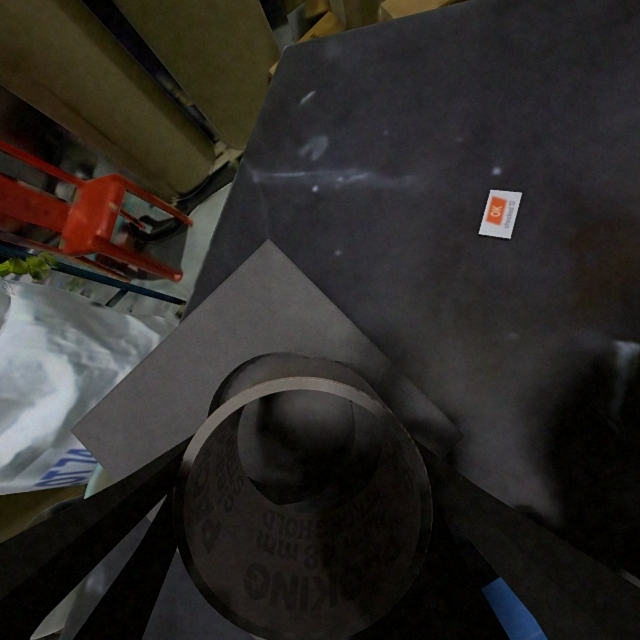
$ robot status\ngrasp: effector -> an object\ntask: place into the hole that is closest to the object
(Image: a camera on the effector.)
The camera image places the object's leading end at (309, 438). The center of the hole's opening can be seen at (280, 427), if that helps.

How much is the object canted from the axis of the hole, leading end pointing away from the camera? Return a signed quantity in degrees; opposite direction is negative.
-1
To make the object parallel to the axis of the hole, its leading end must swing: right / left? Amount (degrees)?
Right, 1 degree
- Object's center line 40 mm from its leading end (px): (303, 491)
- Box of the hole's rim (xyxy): [206, 352, 355, 504]
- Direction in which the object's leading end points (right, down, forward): [0.01, 0.04, 1.00]
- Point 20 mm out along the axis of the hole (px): (273, 443)
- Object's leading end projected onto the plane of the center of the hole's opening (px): (310, 430)
